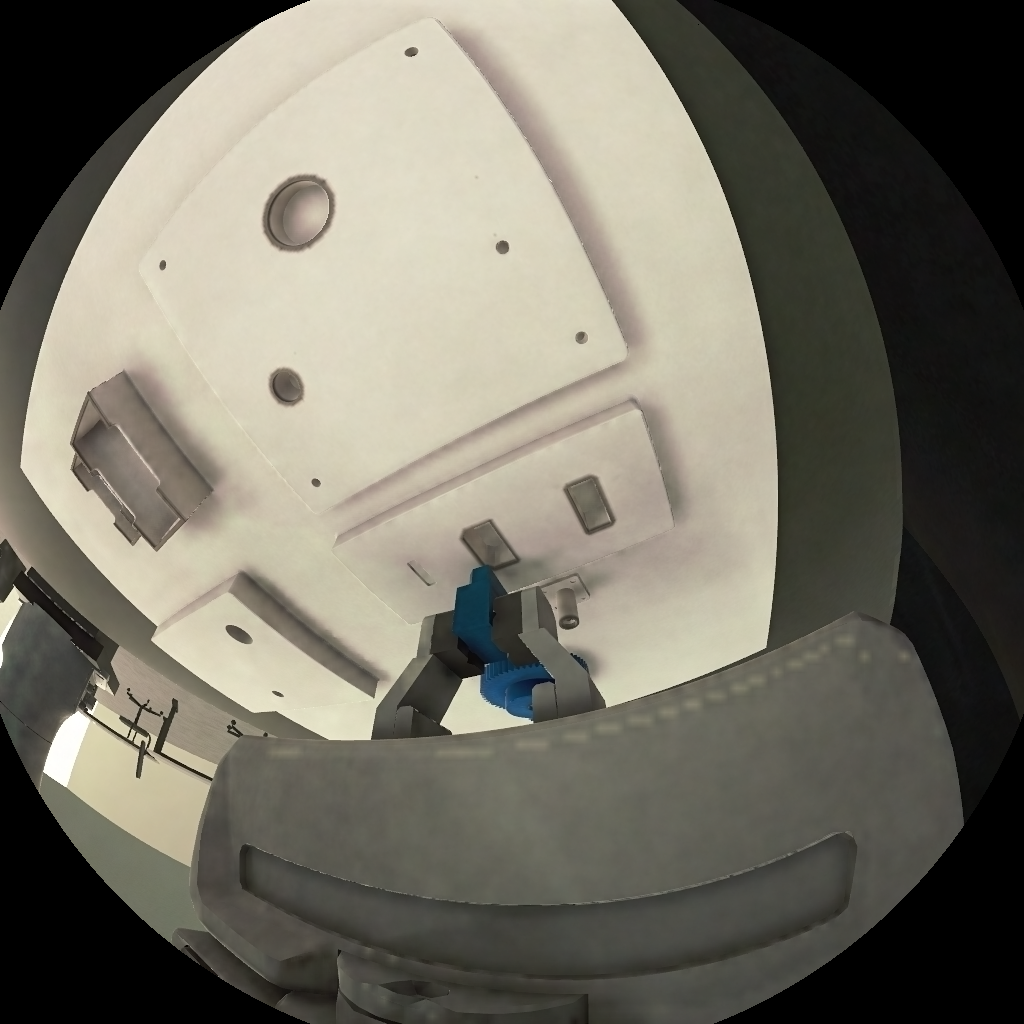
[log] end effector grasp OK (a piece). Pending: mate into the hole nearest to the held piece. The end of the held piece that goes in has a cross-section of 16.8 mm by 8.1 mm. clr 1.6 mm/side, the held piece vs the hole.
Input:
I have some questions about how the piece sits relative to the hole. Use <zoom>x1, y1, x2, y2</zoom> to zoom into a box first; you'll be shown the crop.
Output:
<zoom>380, 470, 580, 670</zoom>
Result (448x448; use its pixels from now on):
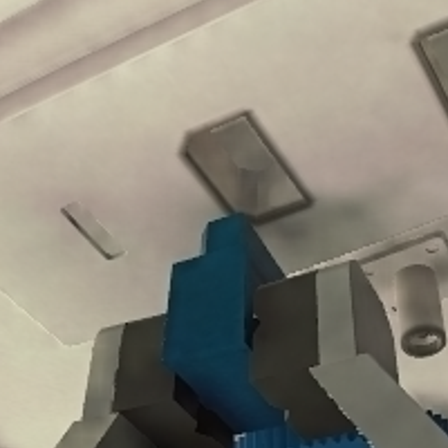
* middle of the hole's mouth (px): [243, 174]
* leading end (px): [243, 252]
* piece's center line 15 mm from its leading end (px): [239, 329]
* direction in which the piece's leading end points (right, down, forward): [-0.01, -0.61, 0.80]
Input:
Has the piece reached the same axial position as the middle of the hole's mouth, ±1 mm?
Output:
no
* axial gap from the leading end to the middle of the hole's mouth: 6.5 mm
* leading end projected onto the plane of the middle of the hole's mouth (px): [243, 223]
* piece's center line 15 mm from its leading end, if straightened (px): [241, 329]
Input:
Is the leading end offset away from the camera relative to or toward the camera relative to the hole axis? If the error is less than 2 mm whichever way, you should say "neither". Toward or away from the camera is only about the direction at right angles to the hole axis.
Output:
away
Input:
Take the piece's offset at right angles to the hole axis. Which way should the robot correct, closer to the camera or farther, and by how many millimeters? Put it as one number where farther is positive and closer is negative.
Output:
-10.7 mm
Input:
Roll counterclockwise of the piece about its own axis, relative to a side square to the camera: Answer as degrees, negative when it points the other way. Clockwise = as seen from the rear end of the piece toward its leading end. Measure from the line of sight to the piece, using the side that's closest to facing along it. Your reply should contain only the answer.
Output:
+27.6
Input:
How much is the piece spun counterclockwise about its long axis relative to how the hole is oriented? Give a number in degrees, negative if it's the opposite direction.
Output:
-3.8
